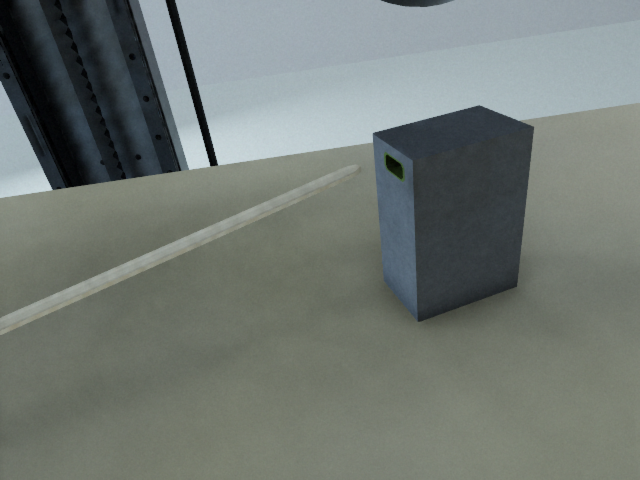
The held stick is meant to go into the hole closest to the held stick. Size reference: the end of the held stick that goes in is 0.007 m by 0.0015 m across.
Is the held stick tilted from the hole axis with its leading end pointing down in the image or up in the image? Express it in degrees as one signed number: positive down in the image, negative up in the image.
-7.8

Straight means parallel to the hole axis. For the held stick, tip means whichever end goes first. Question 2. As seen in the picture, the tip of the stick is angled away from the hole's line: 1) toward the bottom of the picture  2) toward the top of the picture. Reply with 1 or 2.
2

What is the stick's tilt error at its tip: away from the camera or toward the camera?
The tip is off by 5.0° away from the camera.

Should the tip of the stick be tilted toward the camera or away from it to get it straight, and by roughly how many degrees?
Toward the camera, 5.0°

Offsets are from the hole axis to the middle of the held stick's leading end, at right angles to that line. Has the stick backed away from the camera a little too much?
No

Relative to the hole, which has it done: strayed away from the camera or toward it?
toward

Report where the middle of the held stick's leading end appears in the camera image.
(358, 167)

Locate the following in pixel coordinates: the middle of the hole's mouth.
(394, 166)

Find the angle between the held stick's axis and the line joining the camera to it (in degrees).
65.7

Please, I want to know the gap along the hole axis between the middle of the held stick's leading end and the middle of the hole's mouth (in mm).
11

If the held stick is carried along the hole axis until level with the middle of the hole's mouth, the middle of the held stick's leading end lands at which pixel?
(395, 157)
